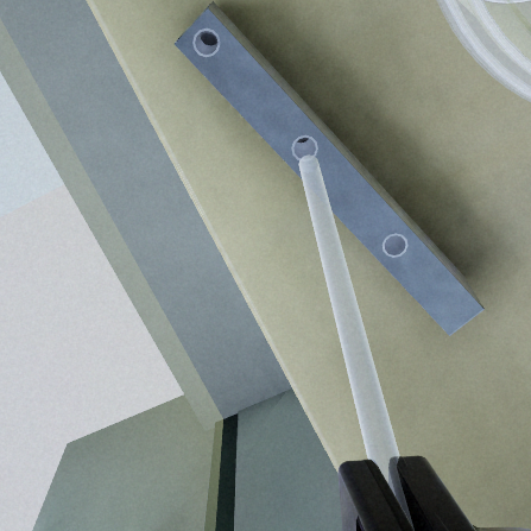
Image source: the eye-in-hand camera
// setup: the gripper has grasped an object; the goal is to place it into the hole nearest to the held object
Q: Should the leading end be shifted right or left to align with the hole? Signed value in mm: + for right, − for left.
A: -1.0

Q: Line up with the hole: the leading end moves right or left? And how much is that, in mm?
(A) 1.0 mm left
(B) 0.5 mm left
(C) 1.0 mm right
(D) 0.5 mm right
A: A

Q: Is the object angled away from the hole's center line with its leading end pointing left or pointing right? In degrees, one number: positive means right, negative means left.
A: -4

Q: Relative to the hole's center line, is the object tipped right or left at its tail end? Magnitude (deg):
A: Right, 4 degrees

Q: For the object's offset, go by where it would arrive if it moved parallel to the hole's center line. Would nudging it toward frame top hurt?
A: No

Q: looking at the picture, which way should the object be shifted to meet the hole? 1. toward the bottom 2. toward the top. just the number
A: 2

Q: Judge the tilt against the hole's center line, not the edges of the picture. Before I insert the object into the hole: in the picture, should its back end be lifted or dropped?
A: Lifted

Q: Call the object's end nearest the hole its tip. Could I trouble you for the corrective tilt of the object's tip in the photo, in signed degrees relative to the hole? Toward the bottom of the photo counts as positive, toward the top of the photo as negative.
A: +12°
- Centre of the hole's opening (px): (304, 148)
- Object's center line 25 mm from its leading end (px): (318, 203)
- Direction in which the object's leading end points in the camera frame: [-0.01, -0.62, 0.79]

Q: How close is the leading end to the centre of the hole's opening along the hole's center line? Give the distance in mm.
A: Hard to tell from nearly end-on: about 0 to 23 mm. A side view would settle it.
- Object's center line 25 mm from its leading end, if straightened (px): (313, 185)
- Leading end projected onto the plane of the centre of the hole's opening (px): (307, 159)
